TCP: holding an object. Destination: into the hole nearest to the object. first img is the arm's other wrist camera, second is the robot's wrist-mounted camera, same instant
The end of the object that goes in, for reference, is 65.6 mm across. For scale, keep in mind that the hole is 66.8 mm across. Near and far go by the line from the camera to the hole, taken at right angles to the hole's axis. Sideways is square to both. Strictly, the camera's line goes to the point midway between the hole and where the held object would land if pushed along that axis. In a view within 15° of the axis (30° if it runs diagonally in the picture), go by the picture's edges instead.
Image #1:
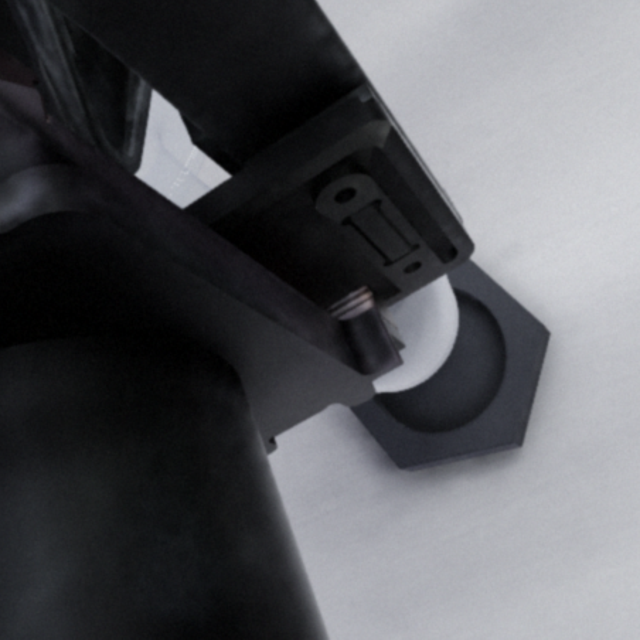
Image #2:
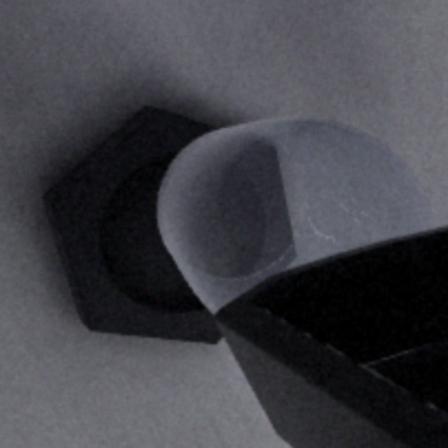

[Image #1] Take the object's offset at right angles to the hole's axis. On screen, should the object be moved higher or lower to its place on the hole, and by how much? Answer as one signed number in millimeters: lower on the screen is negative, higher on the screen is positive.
-13.8 mm
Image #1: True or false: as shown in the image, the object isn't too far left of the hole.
False
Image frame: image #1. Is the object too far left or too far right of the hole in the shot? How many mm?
Left, 12.6 mm
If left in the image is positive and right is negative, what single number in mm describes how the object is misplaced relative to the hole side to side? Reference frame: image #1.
+12.6 mm
